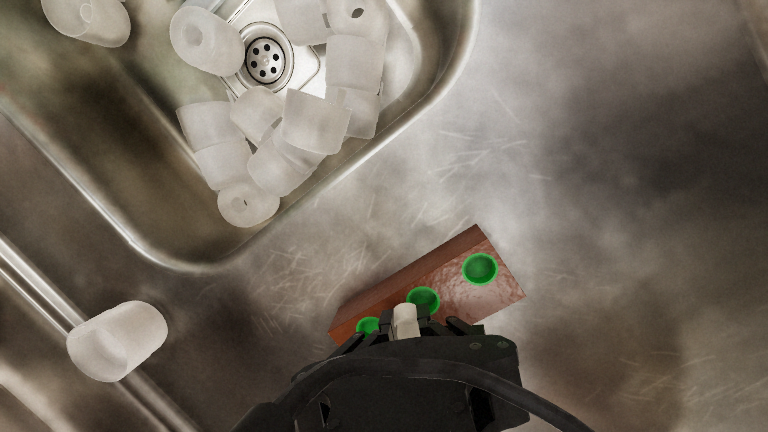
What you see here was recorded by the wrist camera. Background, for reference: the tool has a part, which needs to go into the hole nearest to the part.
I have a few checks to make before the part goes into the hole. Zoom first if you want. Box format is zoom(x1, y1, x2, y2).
zoom(350, 240, 450, 340)
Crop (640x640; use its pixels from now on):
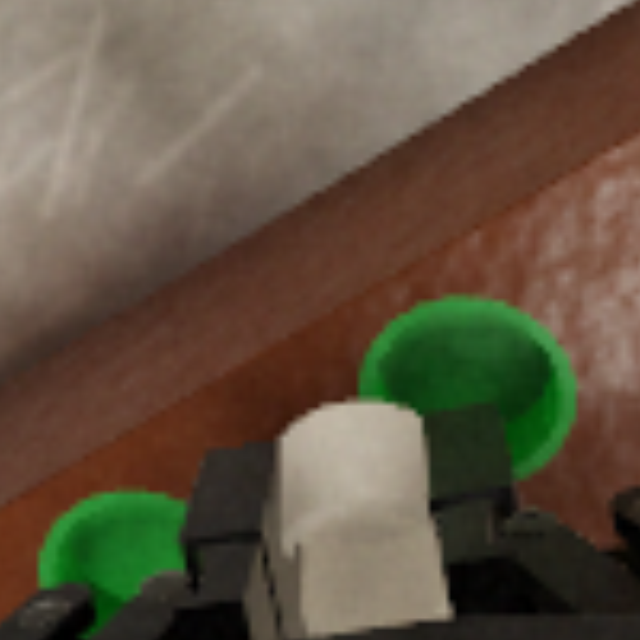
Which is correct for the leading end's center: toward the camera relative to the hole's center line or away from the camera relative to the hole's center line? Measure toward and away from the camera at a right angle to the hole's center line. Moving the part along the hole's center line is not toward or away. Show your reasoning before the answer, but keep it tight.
Leading end at [361, 469], hole at [466, 395]
Gap along the axis ≈ 10.4 mm
Pushed straight in, it lands at [364, 412]
Its miss has a component of 20.7 px away from the camera
Scale that way ≈ 8.53 px/mm
Offset = 20.7 / 8.53 = 2.4 mm
So: Away
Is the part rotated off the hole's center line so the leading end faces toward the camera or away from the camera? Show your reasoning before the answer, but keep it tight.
Leading end at [361, 469]
10 mm back along its center line: [367, 544]
If it were straight, that would be at [357, 531]
The difference has a component of 13.6 px away from the camera
At about 9.26 px/mm, that's 13.6 / 9.26 = 1.5 mm
Its tail end leans asin(1.5 / 10) = 9° that way, so its leading end points toward the camera
So: Toward
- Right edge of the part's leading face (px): [455, 467]
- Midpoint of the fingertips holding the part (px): [366, 515]
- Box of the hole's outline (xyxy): [374, 311, 560, 476]
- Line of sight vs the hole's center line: 31°
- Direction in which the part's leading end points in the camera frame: [0.02, -0.39, 0.92]
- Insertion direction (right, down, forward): [0.11, -0.25, 0.96]
